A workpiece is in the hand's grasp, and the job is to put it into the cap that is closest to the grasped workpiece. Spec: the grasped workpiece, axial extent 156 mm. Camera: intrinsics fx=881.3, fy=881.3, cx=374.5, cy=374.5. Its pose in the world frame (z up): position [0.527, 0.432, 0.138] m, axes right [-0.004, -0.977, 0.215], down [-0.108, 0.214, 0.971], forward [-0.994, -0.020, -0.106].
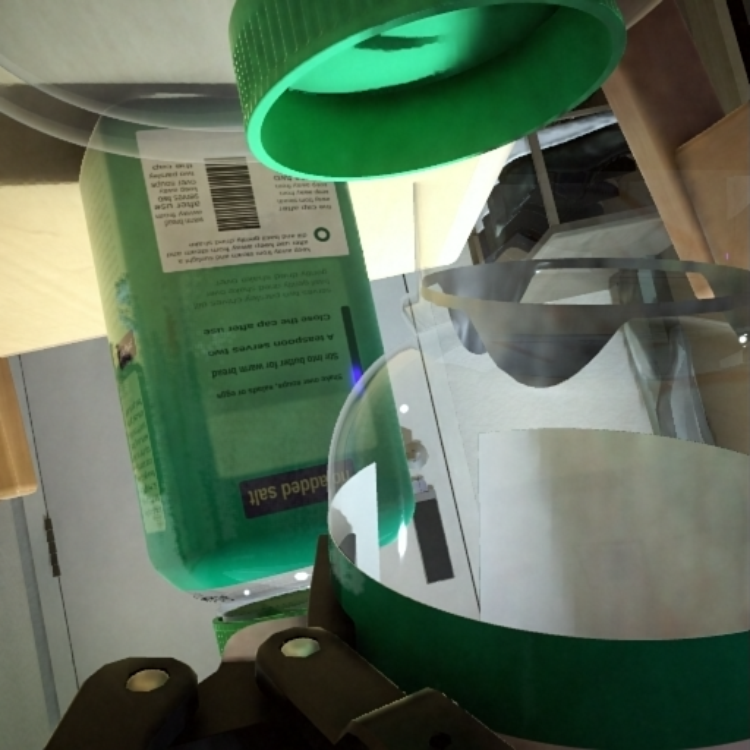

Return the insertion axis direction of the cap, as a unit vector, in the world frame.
[0.00, 0.00, -1.00]

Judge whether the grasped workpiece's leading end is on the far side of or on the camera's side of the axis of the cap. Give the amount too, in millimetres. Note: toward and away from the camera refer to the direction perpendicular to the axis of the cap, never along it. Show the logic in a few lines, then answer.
Leading end at (588, 176), cap at (434, 102)
Gap along the axis ≈ 19.2 mm
Pushed straight in, it lands at (556, 51)
Its miss has a component of 12.8 px towards the camera
Scale that way ≈ 2.63 px/mm
Offset = 12.8 / 2.63 = 4.9 mm
Answer: Camera's side, 4.9 mm

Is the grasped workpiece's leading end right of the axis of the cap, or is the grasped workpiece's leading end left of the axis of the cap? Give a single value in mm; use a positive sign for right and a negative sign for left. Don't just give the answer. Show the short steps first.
Leading end at (588, 176), cap at (434, 102)
Gap along the axis ≈ 19.2 mm
Pushed straight in, it lands at (556, 51)
Its miss has a component of 131.4 px right
Scale that way ≈ 6.79 px/mm
Offset = 131.4 / 6.79 = 19.4 mm
Answer: +19.4

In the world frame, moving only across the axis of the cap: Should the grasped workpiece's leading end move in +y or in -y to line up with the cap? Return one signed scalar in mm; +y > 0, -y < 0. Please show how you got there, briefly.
Move right ≈ -19.4 mm, along [0.23, -0.97, 0.00]
Move away from the camera ≈ 4.9 mm, along [-0.97, -0.23, 0.00]
y: -19.4 × -0.97 + 4.9 × -0.23 = 17.7 mm
Answer: +17.7

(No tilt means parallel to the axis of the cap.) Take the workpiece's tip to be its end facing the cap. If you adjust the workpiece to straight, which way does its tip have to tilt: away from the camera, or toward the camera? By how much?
Away from the camera, 18 degrees

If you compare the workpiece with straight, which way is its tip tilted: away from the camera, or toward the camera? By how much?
Toward the camera, 18 degrees

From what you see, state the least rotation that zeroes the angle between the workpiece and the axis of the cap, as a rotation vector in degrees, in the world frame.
[10, 20, 0]

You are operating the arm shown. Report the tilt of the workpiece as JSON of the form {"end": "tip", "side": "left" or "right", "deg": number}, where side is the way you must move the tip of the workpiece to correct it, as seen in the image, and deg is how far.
{"end": "tip", "side": "left", "deg": 14}

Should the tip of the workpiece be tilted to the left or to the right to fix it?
The tip should be tilted to the left.
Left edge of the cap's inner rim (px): (268, 153)
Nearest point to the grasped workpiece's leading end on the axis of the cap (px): (462, 220)
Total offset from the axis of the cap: 20.0 mm
